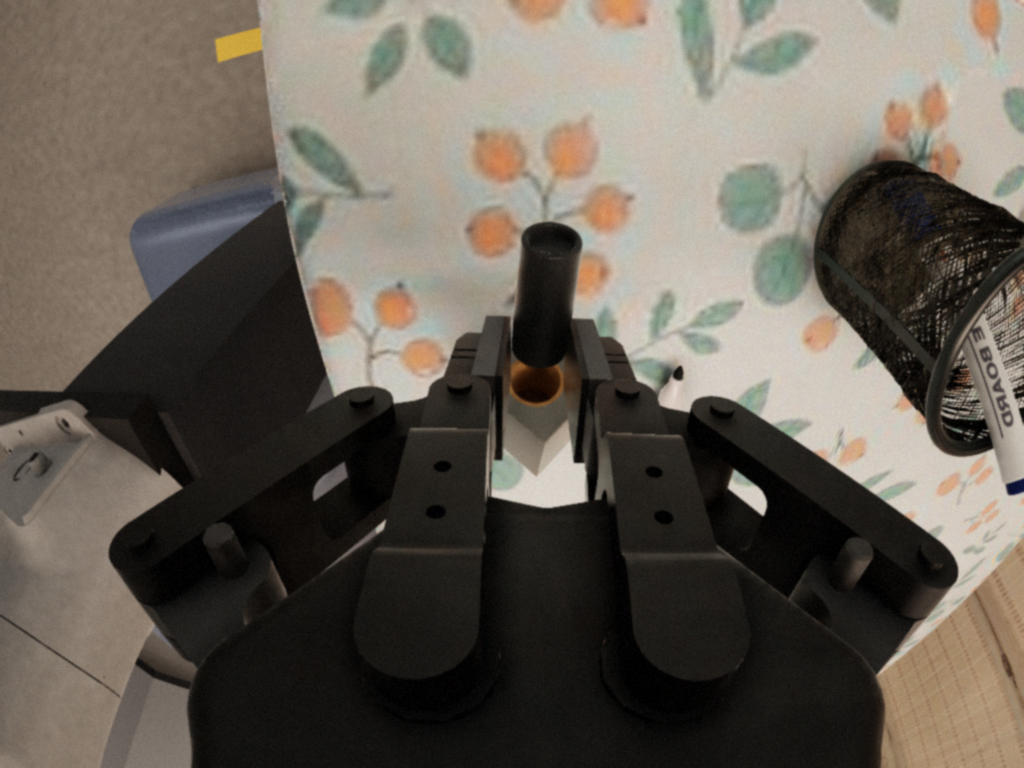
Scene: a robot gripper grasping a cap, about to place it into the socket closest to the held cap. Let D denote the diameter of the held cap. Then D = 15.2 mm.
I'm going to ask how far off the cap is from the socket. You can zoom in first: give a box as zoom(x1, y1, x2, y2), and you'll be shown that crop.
zoom(380, 180, 640, 440)
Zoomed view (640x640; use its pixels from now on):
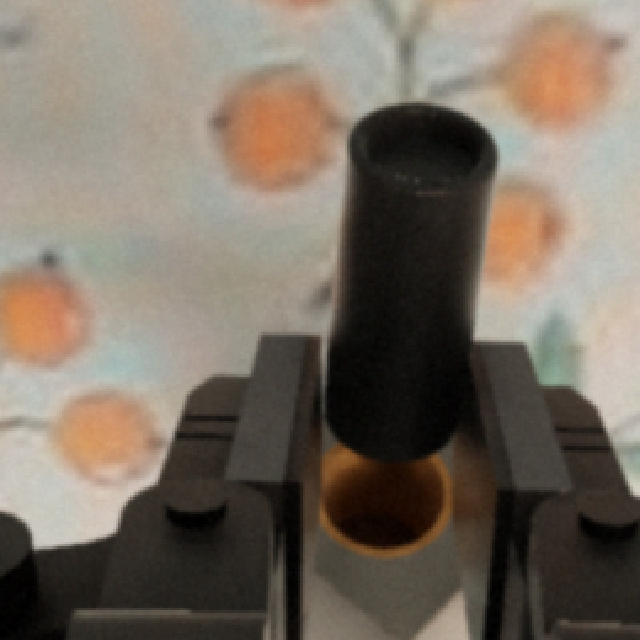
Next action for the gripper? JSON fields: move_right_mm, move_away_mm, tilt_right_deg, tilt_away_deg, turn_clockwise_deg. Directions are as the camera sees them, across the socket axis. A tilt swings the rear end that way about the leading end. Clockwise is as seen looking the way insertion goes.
{"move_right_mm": 0.3, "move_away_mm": 2.0, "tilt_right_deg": 1, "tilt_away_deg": -10, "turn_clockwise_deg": 0}
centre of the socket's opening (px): [382, 492]
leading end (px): [391, 412]
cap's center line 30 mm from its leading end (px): [416, 204]
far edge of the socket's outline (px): [390, 439]
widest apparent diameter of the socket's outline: 124 px
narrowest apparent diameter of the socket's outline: 109 px
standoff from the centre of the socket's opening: 23.4 mm
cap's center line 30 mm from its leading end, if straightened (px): [414, 244]
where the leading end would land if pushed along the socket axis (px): [378, 505]
